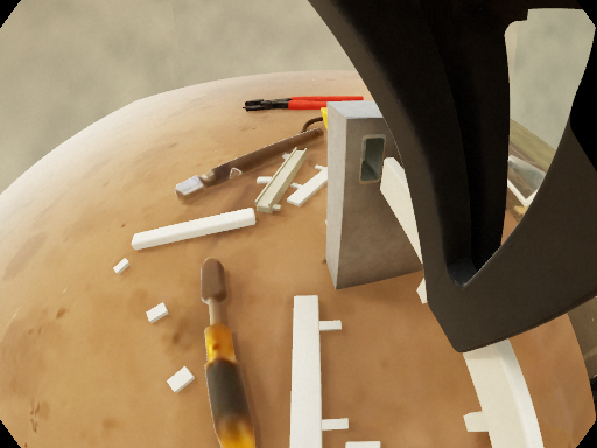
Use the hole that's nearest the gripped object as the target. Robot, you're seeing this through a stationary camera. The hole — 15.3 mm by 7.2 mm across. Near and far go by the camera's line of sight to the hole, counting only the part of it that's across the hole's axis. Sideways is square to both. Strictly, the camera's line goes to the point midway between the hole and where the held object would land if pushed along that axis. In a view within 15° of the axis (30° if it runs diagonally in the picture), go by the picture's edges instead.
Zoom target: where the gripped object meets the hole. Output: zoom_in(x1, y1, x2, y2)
zoom_in(330, 100, 450, 220)
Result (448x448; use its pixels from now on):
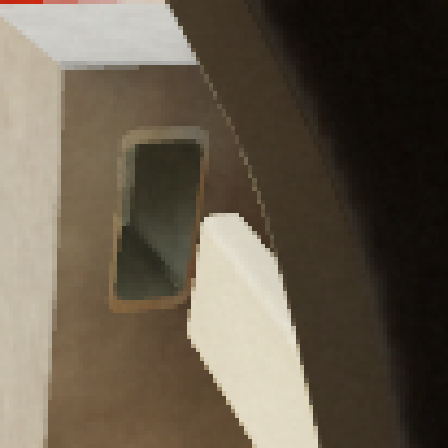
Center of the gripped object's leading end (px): [210, 274]
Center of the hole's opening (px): [158, 223]
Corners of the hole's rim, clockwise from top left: [126, 143], [204, 139], [184, 295], [113, 302]
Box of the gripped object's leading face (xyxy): [183, 208, 239, 334]
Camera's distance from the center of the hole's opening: 8.1 cm
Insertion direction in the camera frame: [-0.15, -0.64, 0.75]
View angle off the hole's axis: 35.7°
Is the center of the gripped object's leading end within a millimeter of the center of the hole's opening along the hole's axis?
No
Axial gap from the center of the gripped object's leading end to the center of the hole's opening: 9.6 mm
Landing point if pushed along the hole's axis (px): [162, 220]
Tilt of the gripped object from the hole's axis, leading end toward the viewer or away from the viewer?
Toward
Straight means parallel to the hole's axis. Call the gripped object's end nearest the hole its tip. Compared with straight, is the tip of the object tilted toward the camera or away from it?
The tip is tilted 3.2° toward the camera.
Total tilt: 5.1°
